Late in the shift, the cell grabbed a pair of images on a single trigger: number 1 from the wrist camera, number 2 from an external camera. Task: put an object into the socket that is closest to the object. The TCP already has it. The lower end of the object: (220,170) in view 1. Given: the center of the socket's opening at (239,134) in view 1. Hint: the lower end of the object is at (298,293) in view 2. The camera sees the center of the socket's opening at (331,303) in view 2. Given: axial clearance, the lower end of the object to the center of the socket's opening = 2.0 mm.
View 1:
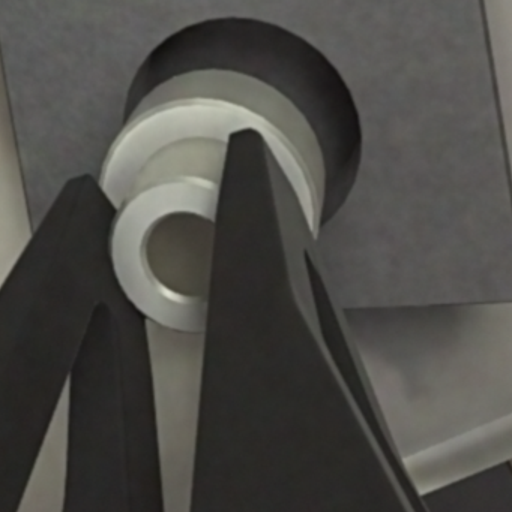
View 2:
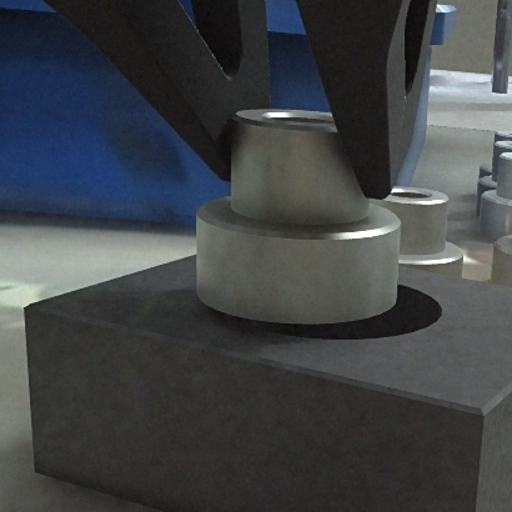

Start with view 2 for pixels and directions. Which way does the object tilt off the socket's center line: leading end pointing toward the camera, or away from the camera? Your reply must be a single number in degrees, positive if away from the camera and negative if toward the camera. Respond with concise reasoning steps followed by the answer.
If it were straight, the object would be seen about 74° from end-on
It's seen about 74° from end-on
Its back end leans 74 - 74 = 0°
=> 0
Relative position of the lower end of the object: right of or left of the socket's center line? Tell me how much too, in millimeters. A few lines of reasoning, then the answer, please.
Leading end at (298,293), socket at (331,303)
Gap along the axis ≈ 2.0 mm
Pushed straight in, it lands at (298,306)
Its miss has a component of 33.3 px left
Scale that way ≈ 6.66 px/mm
Offset = 33.3 / 6.66 = 5.0 mm
=> left, 5.0 mm
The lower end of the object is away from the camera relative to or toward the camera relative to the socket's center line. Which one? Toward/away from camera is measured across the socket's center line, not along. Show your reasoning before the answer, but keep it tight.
View 2: leading end at (298,293), socket at (331,303)
View 1: leading end at (220,170), socket at (239,134)
Let g be the gap along the axis, d the offset away from view 2's camera, and s the offset to the right in view 2
s ≈ -5.0 mm
In view 2 it looks 1.3 mm out along the axis: 0.96 g + 0.29 d = 1.3
In view 1 it looks -0.8 mm across the axis (right is positive): -0.86 d + 0.52 s = -0.8
Solving: g = 2.0 mm, d = -2.1 mm
=> toward
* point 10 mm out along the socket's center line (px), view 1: (229,162)
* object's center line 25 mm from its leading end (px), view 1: (188,253)
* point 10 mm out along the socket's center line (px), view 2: (333,239)
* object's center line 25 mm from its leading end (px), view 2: (303,124)
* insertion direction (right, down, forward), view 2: [-0.08, 0.94, 0.32]
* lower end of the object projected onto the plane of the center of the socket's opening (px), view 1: (222,165)
